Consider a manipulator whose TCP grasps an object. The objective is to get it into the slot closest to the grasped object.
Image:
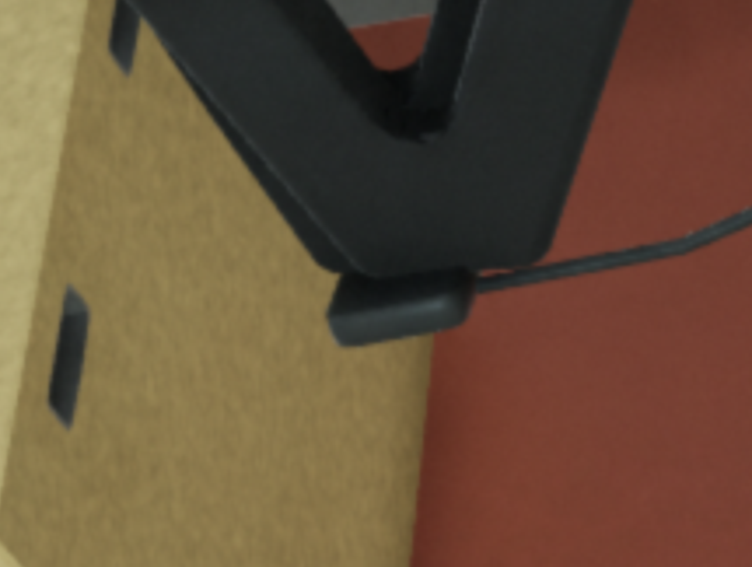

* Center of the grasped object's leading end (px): [339, 300]
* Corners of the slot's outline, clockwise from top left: [67, 285], [90, 313], [71, 430], [47, 401]
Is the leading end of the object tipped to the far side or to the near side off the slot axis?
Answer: Near side
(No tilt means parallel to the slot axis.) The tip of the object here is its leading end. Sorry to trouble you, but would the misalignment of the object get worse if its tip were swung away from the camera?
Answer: No
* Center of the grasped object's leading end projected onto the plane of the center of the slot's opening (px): [68, 354]
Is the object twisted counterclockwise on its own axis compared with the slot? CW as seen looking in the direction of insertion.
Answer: No
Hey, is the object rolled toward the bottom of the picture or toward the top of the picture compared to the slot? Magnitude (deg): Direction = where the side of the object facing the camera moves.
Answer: Up, 22°
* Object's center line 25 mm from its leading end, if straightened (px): [649, 239]
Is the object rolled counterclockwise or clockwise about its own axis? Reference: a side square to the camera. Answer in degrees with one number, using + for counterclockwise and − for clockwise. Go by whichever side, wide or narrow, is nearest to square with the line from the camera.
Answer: 28
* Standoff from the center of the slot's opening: 24 mm
